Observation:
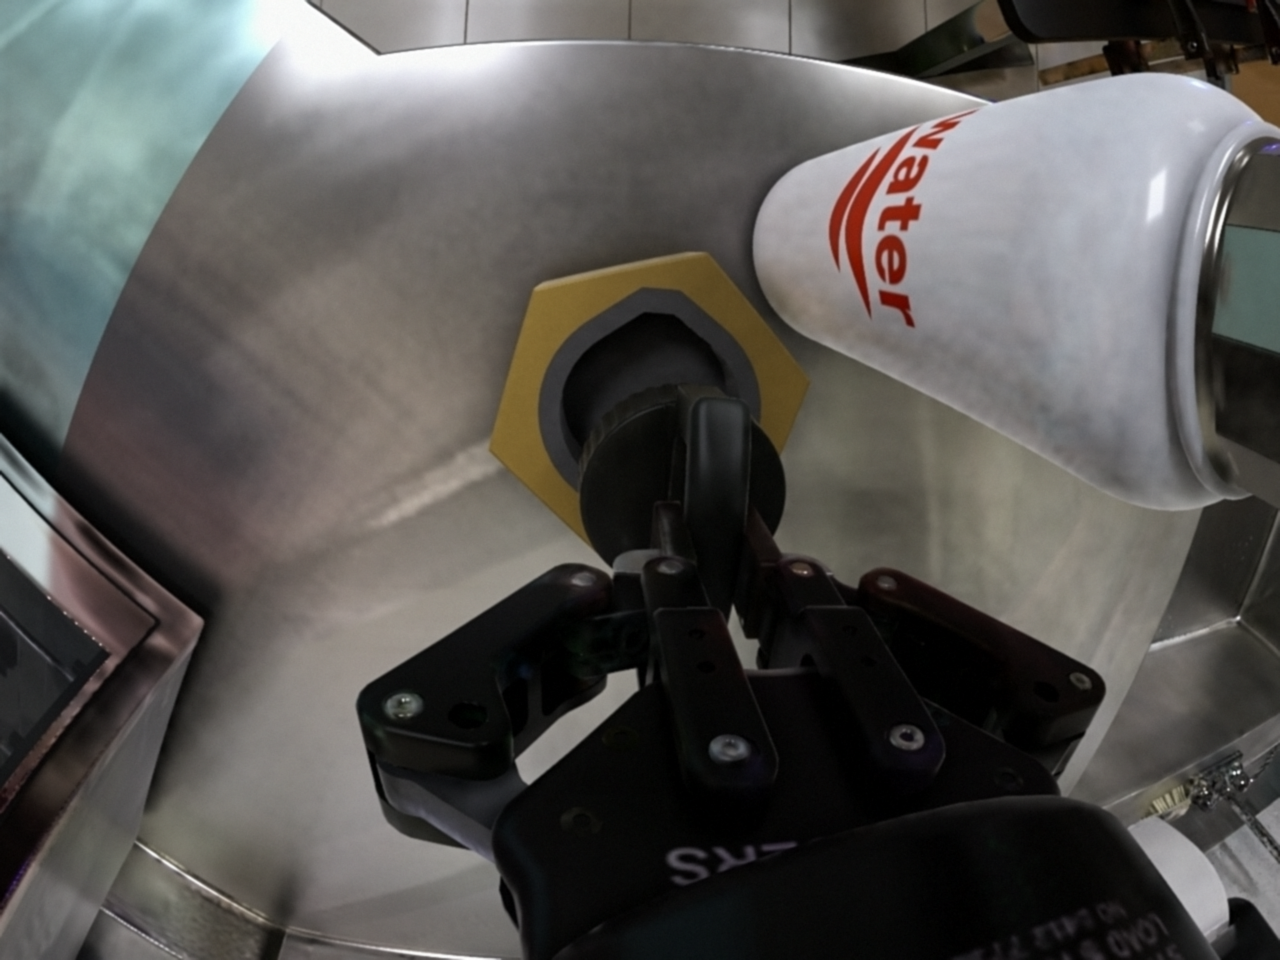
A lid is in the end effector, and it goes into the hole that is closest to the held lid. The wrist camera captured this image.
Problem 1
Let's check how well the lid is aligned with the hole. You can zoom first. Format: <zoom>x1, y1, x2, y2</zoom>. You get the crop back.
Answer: <zoom>440, 220, 950, 730</zoom>
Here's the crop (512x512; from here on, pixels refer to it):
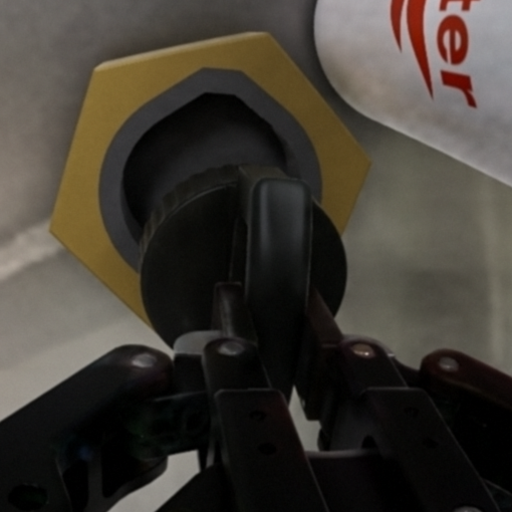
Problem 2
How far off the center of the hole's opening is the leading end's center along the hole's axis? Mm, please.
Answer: 27.2 mm
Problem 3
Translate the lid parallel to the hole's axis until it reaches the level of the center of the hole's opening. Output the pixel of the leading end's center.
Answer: (227,234)
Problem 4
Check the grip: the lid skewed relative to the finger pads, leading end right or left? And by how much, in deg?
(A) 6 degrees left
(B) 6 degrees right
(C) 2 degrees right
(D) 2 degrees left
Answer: D
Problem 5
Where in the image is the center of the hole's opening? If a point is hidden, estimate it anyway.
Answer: (211,194)
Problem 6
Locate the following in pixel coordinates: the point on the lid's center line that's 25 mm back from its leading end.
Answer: (248,288)
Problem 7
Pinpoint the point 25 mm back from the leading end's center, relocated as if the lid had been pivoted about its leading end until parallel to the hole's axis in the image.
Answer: (247,288)
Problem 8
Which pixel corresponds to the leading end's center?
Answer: (236,259)
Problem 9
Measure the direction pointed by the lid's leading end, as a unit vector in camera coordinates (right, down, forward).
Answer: [-0.09, -0.37, 0.93]
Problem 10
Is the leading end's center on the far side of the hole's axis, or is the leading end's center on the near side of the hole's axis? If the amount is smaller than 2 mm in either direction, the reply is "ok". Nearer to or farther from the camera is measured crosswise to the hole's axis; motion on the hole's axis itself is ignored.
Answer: far side
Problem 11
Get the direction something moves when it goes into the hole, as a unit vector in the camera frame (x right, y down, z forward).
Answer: [-0.08, -0.37, 0.93]
